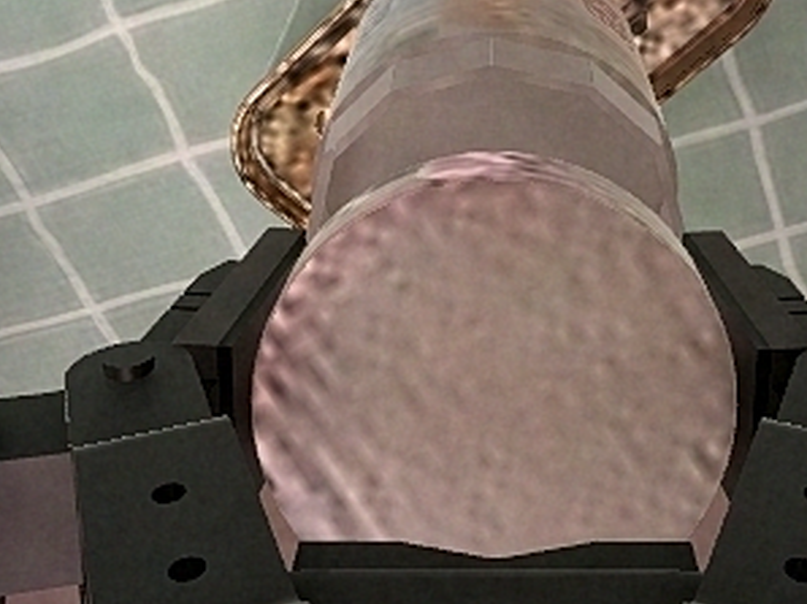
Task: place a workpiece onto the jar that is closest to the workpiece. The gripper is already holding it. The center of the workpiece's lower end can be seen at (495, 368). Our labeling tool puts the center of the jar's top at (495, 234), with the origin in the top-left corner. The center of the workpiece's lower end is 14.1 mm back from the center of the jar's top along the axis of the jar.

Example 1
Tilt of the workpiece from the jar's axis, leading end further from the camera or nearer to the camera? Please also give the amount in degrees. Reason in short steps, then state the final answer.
Leading end at (495, 368)
10 mm back along its center line: (495, 410)
If it were straight, that would be at (495, 431)
The difference has a component of 18.4 px nearer to the camera
At about 6.68 px/mm, that's 18.4 / 6.68 = 2.8 mm
Its rear end leans asin(2.8 / 10) = 16° that way, so its leading end points further from the camera
So: 16 degrees further

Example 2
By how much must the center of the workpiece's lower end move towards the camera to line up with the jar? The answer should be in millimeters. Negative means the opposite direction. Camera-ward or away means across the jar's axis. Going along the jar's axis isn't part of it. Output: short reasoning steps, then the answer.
Leading end at (495, 368), jar at (495, 234)
Gap along the axis ≈ 14.1 mm
Pushed straight on, it lands at (494, 293)
Its miss has a component of 59.9 px further from the camera
Scale that way ≈ 6.21 px/mm
Offset = 59.9 / 6.21 = 9.6 mm
So: 9.6

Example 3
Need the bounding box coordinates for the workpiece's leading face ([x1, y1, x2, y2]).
[269, 150, 719, 572]

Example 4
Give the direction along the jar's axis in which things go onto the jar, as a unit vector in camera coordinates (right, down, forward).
[-0.02, -0.43, 0.90]

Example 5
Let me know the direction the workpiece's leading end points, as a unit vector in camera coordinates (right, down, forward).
[-0.02, -0.16, 0.99]
